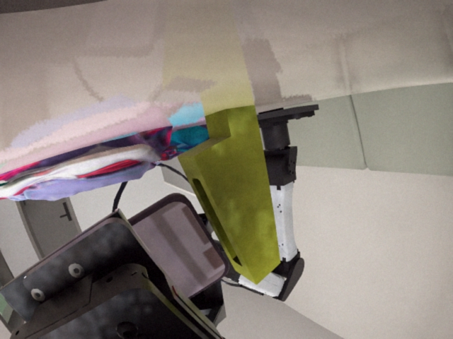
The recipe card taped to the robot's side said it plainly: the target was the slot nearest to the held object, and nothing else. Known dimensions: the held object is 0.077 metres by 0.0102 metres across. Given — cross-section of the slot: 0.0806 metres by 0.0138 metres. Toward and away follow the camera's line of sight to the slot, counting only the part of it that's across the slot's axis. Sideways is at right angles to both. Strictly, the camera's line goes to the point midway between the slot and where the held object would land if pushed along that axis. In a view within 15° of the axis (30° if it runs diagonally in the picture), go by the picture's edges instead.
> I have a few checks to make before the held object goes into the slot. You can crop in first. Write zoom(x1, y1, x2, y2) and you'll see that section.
zoom(110, 140, 290, 320)
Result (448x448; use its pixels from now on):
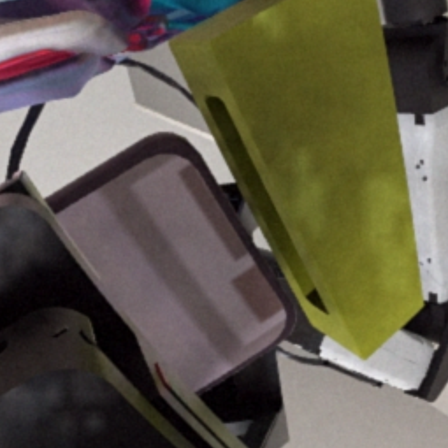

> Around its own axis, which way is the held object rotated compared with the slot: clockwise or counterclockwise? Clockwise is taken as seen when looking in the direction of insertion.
Counterclockwise

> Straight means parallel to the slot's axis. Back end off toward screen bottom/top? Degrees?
Toward screen top, 2°

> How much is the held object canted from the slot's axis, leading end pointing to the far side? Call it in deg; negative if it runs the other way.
-10

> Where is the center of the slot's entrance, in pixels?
[270, 215]

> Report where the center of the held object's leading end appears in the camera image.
[246, 231]

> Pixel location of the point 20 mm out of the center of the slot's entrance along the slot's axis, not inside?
[215, 254]

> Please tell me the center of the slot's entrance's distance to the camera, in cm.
16.3 cm

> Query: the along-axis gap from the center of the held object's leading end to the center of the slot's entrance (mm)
8.7

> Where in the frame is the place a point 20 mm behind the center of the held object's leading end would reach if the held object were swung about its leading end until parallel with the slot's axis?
[189, 271]

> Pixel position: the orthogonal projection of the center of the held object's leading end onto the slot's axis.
[246, 232]

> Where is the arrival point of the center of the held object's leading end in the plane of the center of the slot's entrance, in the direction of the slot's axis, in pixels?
[269, 214]
